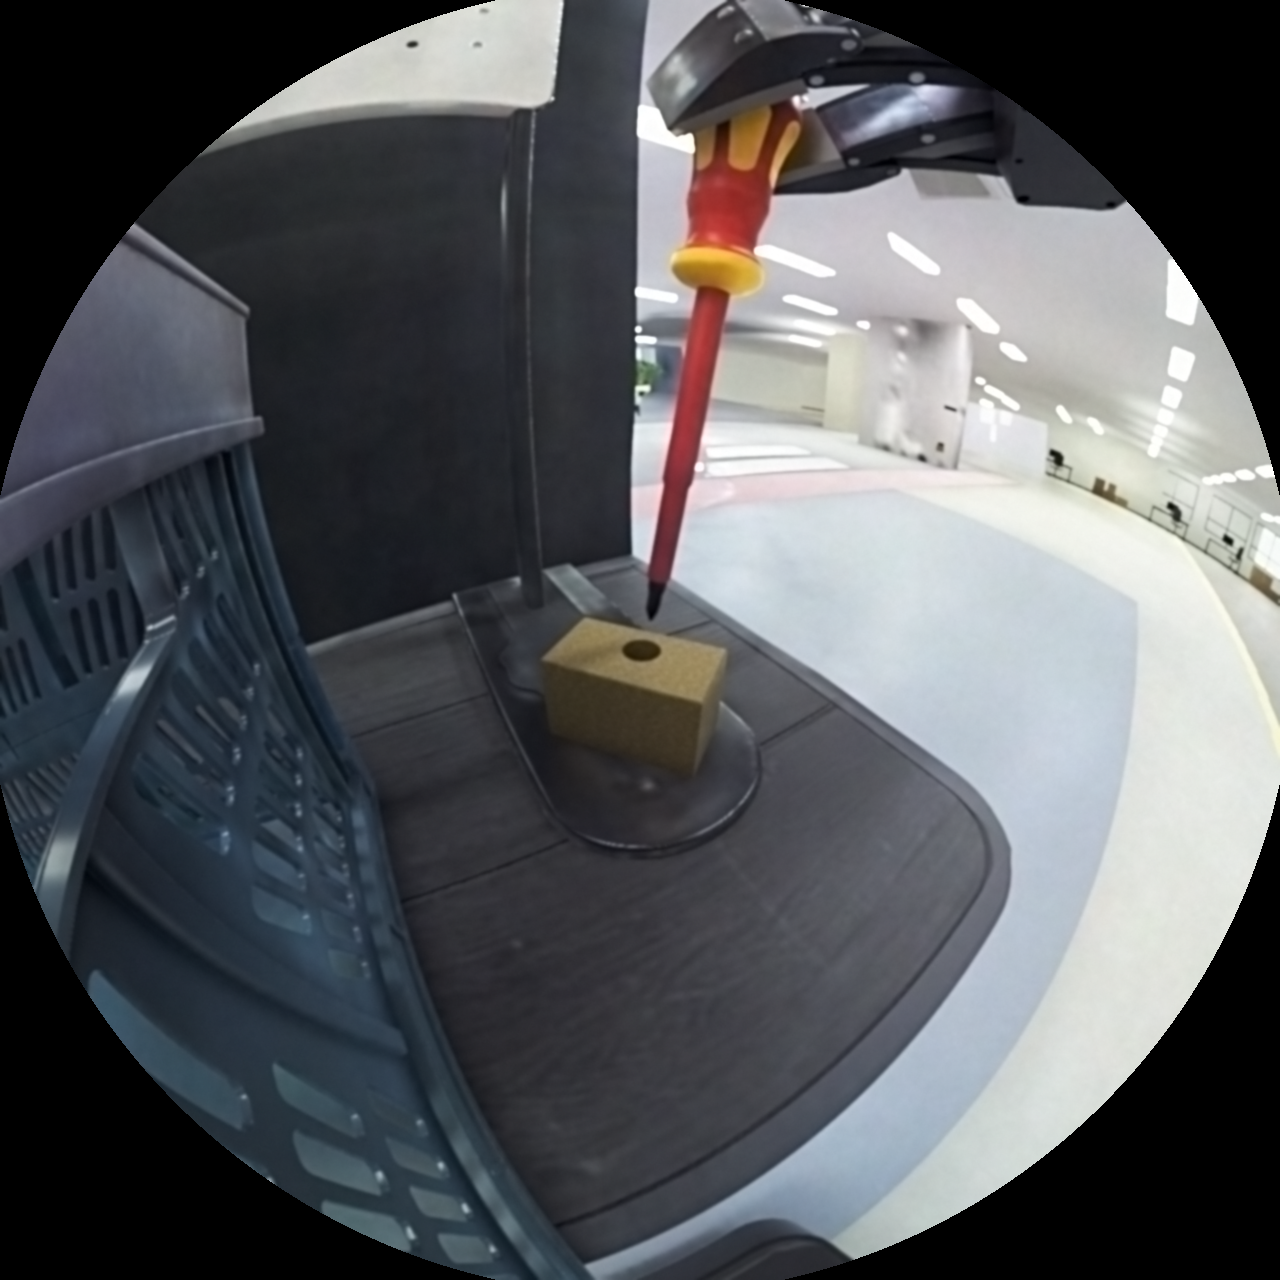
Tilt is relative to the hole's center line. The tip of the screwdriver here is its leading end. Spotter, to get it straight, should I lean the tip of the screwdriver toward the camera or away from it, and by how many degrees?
Away from the camera, 2°
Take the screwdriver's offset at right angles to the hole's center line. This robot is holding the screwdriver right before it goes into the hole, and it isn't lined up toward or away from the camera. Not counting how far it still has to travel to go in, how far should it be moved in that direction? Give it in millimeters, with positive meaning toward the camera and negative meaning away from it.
+8 mm
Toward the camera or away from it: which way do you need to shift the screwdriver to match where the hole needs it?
Toward
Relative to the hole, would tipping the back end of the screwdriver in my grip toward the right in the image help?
No
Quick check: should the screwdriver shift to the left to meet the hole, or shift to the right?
It should shift to the left.
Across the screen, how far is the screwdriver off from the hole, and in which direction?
3 mm to the right
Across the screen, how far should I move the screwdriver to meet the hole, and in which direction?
3 mm to the left
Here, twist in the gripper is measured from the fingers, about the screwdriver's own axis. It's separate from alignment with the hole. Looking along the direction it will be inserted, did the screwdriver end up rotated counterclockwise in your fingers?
Yes
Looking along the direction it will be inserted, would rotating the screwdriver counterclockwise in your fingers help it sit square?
No
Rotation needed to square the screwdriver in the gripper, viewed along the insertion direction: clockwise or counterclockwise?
Clockwise
